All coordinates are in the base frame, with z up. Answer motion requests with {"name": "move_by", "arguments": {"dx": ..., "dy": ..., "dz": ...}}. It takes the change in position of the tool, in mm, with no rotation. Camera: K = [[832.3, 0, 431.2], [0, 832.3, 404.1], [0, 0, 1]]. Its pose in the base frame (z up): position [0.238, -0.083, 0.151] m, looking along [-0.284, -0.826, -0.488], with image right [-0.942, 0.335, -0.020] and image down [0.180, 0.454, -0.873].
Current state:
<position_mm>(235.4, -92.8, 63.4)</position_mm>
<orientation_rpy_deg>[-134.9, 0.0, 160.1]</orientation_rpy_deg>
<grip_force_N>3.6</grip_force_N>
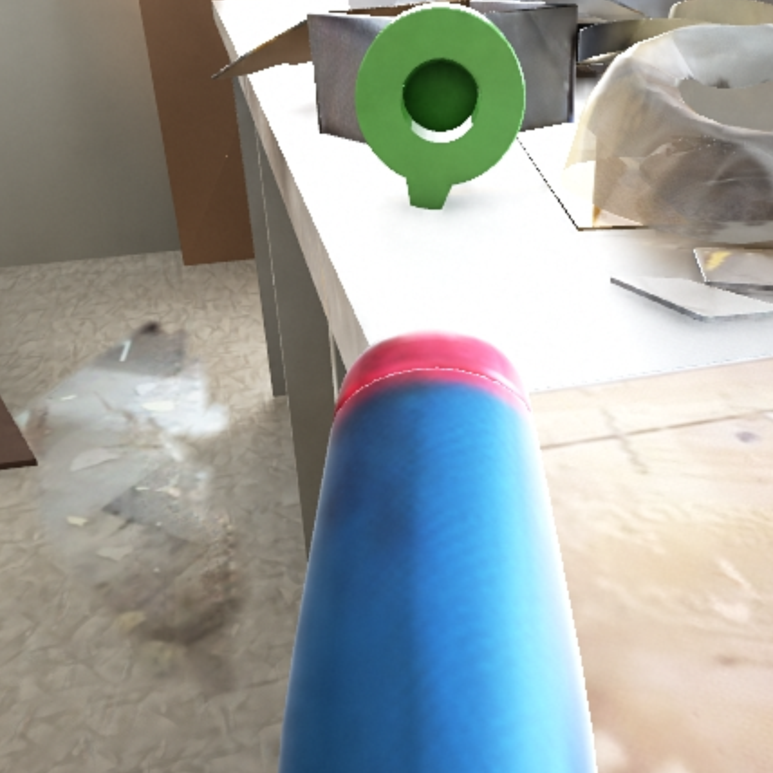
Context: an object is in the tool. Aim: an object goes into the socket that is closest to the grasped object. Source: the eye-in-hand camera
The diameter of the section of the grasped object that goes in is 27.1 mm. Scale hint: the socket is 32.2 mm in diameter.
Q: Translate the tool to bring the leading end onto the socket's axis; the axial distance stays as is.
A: {"name": "move_by", "arguments": {"dx": 0.2, "dy": -0.1, "dz": -4.4}}
